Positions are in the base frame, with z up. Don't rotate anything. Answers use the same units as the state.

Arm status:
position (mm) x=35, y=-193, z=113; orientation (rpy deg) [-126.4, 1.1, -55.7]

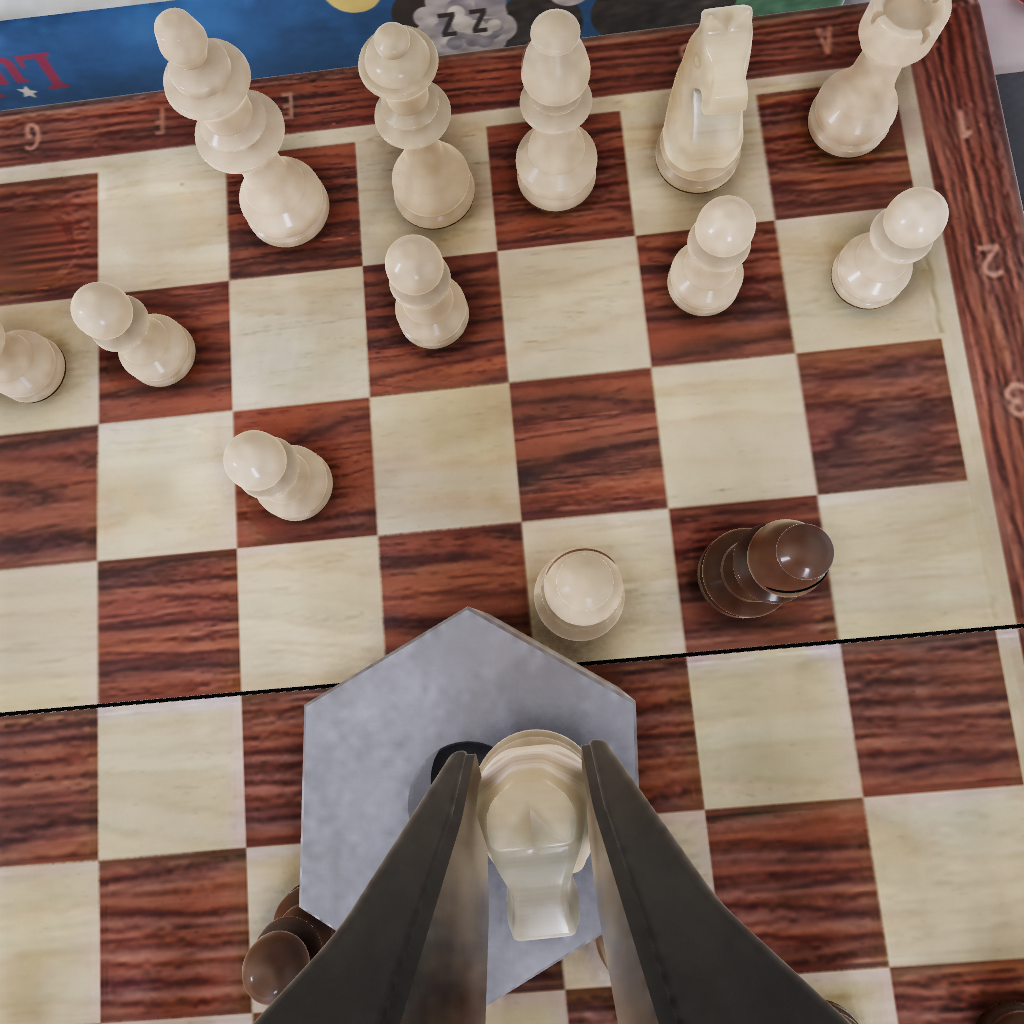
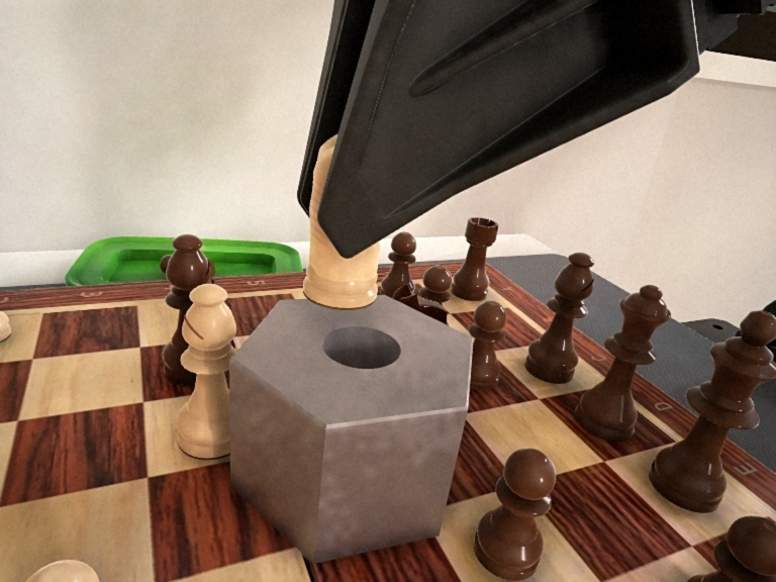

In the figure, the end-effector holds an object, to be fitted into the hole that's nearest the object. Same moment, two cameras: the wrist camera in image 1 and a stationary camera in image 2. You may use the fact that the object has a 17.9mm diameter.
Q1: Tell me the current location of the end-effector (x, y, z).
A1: x=35, y=-193, z=113
